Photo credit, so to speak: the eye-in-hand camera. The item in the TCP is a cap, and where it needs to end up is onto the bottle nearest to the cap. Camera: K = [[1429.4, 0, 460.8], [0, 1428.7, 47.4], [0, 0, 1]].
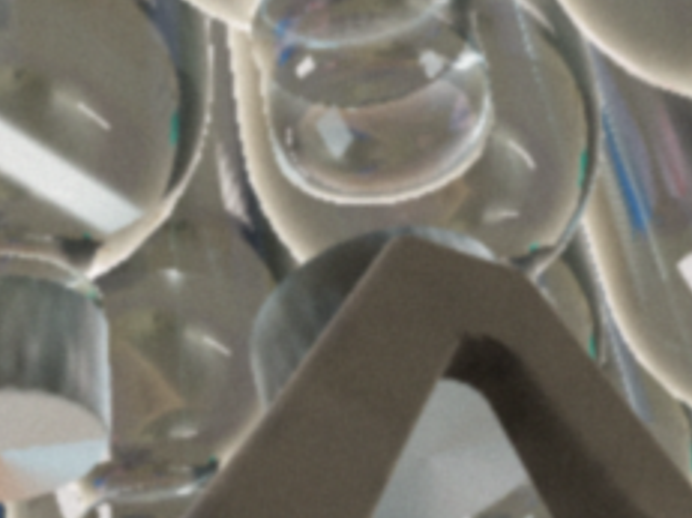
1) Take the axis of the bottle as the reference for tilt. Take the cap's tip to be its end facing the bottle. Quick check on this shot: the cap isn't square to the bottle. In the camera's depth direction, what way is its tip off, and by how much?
Away from the camera, 7°
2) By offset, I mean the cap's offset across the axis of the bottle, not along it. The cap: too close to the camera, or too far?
Too far
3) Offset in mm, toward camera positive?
-9.2 mm
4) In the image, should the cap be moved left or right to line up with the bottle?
Right
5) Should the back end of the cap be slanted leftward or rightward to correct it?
It should be slanted leftward.
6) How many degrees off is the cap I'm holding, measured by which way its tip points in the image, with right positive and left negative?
-7°
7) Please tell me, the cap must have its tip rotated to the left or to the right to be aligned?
To the right.
